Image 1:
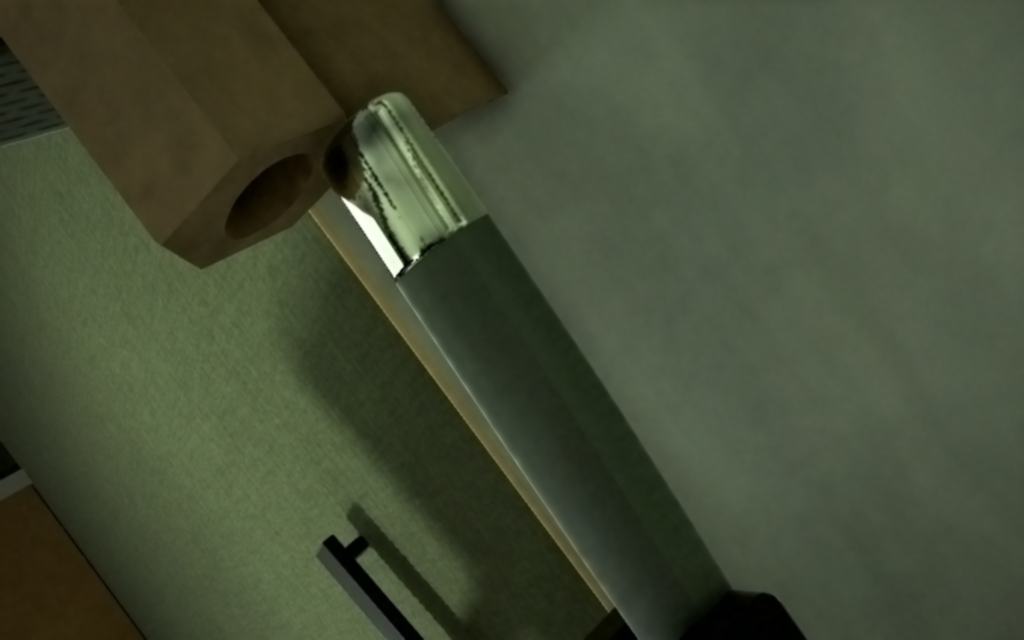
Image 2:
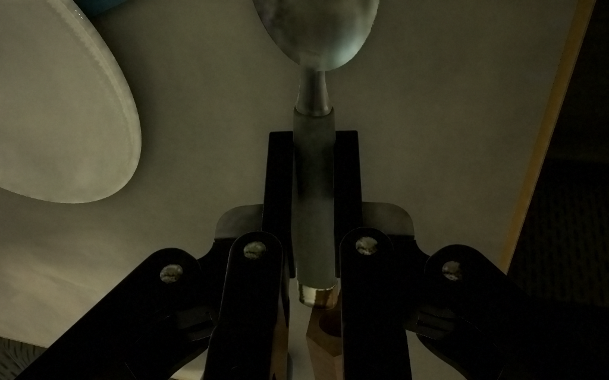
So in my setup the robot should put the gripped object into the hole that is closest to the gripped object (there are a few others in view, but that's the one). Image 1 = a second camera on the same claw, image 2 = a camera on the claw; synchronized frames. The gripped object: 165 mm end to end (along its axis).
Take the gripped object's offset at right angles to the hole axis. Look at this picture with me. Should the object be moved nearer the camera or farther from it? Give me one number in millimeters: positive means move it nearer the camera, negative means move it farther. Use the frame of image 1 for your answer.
-4.2 mm
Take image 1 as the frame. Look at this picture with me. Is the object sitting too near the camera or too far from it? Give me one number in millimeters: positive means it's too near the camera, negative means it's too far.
+4.2 mm
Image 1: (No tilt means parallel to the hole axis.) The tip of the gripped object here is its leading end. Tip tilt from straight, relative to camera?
4° toward the camera.
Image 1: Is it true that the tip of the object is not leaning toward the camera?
No
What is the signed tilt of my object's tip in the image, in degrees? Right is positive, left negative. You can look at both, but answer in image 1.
4°
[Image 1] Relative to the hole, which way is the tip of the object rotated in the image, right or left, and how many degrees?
Right, 4 degrees
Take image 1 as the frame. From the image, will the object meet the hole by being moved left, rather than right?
Yes
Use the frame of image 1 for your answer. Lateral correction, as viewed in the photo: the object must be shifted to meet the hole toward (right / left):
Left
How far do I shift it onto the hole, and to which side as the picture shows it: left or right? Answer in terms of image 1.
13.1 mm to the left
